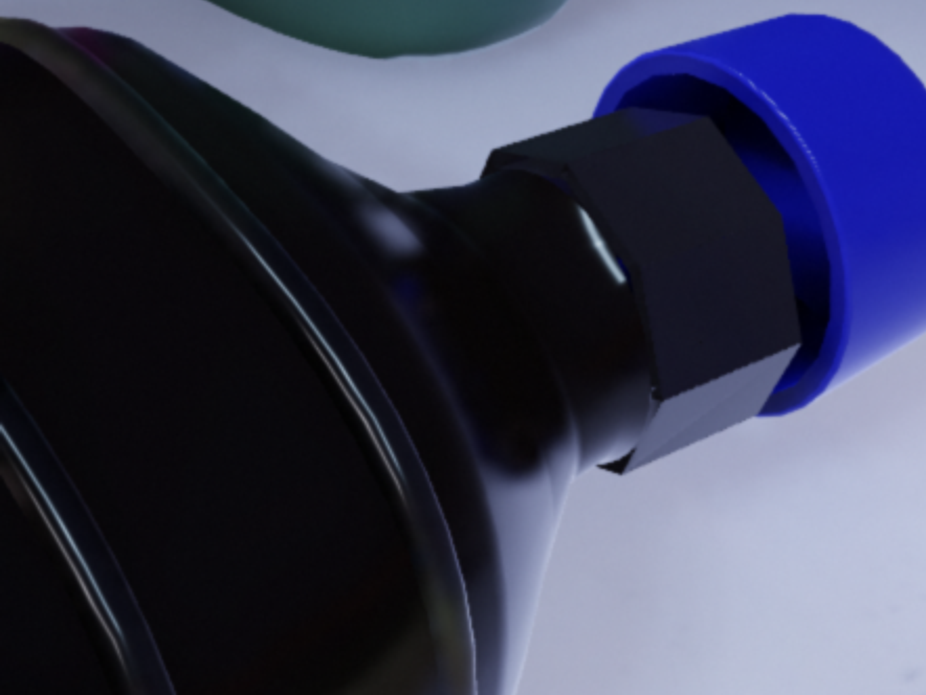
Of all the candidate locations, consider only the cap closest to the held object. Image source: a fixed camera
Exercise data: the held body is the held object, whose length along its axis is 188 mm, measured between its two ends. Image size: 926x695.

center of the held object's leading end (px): x=695, y=259
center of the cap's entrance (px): x=709, y=237
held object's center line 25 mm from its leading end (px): x=426, y=358
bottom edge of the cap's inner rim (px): x=776, y=394
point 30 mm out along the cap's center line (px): x=407, y=366
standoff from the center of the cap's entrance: 3.8 mm
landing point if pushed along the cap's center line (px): x=729, y=244
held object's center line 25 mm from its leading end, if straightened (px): x=441, y=370
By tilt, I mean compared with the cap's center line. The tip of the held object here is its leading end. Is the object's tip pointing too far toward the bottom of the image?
Yes
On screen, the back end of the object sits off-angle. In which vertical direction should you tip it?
Down
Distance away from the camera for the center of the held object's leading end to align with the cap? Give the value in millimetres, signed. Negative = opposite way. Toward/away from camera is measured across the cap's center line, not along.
2.1
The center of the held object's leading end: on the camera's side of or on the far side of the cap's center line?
camera's side
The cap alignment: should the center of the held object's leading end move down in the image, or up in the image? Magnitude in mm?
1.3 mm up
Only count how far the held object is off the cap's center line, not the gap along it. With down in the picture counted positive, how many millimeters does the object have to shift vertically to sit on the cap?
-1.3 mm
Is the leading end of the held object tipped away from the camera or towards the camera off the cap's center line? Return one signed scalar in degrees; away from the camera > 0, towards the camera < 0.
-3
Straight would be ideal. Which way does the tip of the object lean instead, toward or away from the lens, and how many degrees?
Toward the lens, 3°
